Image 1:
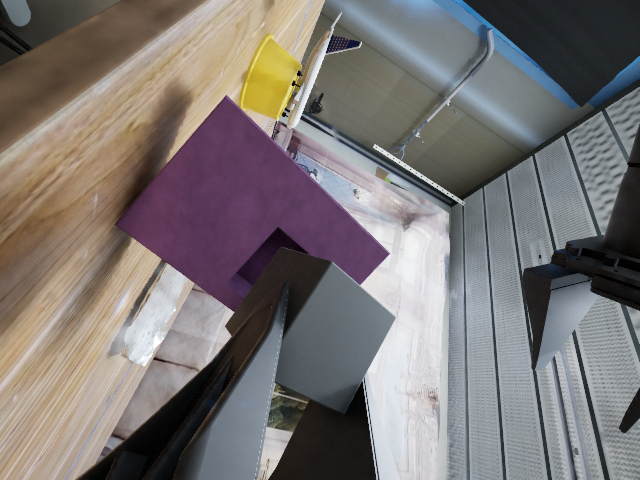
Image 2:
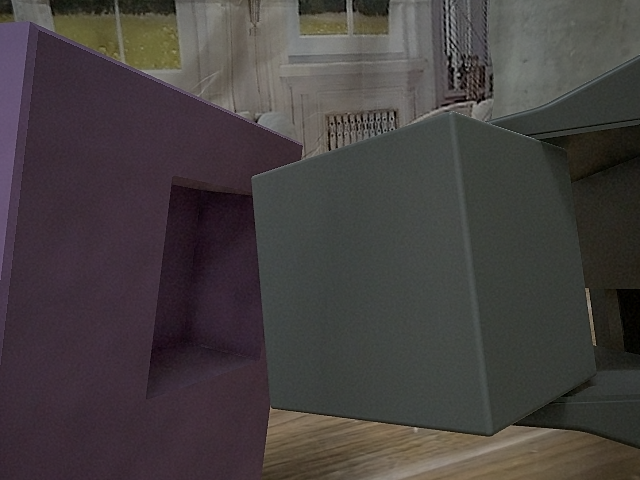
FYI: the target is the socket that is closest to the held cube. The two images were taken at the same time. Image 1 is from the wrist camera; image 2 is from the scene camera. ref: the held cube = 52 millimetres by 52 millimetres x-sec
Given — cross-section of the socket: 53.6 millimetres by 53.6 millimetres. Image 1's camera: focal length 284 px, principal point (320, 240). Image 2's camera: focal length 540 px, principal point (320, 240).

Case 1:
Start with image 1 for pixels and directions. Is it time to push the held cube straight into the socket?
No. Tilt the held cube's back end 24° to the left and 5° further from the camera, pivoting on its leading end. Shift the held cube 2.8 mm to the left and 4.6 mm nearer to the camera. Then guide it straight in.
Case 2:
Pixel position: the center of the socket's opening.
(281, 280)
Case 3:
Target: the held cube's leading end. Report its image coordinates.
(287, 306)
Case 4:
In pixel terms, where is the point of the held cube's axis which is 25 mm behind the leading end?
(307, 321)
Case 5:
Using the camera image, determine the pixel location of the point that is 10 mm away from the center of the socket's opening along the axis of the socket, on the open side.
(281, 285)
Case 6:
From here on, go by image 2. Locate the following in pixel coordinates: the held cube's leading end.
(336, 283)
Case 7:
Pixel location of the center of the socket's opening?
(223, 283)
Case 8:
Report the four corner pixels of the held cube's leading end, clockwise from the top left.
(249, 176), (386, 190), (405, 368), (269, 409)
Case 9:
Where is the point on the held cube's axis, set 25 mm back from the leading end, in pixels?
(418, 275)
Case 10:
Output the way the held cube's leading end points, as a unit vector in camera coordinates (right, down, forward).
[-0.72, 0.13, 0.68]
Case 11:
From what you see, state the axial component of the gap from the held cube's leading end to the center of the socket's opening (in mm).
33.4
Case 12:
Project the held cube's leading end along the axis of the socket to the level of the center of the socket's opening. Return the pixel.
(228, 265)
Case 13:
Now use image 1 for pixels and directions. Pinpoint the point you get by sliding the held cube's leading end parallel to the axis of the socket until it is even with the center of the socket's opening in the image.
(285, 285)
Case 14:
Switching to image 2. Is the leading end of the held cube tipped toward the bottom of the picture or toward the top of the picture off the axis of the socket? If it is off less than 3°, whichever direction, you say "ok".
Down
